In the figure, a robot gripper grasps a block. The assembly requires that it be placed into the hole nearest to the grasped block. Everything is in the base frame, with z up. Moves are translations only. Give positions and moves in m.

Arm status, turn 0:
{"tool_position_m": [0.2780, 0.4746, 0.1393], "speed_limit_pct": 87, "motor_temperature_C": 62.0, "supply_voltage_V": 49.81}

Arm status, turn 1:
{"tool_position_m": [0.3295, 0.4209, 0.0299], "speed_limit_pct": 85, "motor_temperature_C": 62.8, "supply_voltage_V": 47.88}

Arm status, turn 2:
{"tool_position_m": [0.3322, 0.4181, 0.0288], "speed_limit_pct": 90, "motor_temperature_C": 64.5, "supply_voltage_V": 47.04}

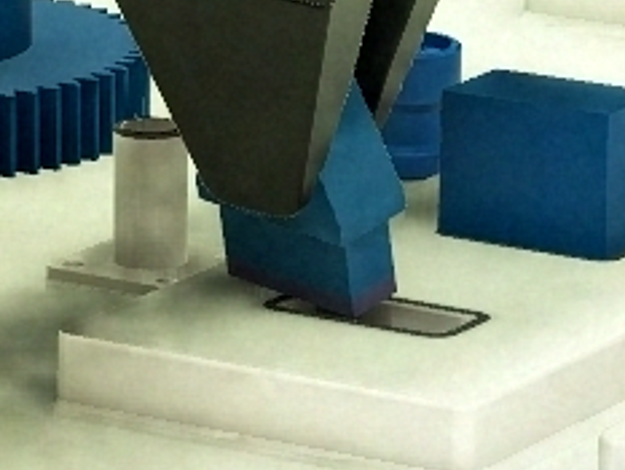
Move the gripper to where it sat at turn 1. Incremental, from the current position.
[-0.0027, 0.0028, 0.0011]
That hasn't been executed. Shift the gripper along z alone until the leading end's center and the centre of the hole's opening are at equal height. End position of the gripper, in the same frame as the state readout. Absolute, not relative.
[0.3322, 0.4181, 0.0272]
